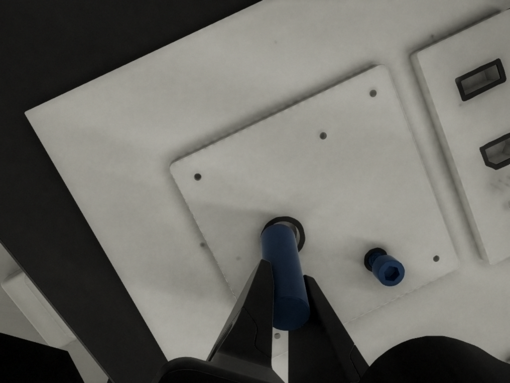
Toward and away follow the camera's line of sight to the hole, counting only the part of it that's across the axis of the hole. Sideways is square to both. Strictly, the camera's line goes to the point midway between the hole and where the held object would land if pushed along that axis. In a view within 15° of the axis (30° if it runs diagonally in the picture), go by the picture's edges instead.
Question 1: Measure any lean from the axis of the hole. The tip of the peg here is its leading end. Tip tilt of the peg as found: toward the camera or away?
As found, the tip is tilted 11.3° toward the camera.
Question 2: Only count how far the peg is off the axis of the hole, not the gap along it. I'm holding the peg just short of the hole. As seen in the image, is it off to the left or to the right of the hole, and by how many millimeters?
To the left, 2.0 mm
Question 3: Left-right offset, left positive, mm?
2.0 mm
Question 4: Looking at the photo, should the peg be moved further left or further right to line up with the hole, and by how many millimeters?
Further right, 2.0 mm
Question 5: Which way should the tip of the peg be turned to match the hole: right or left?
Left
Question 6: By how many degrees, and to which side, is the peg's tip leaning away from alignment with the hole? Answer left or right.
11.4 degrees, right
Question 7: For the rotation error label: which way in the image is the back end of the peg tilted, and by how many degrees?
Left, 11.4°
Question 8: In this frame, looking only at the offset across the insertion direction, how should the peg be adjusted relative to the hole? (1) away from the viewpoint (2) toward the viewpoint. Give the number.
1
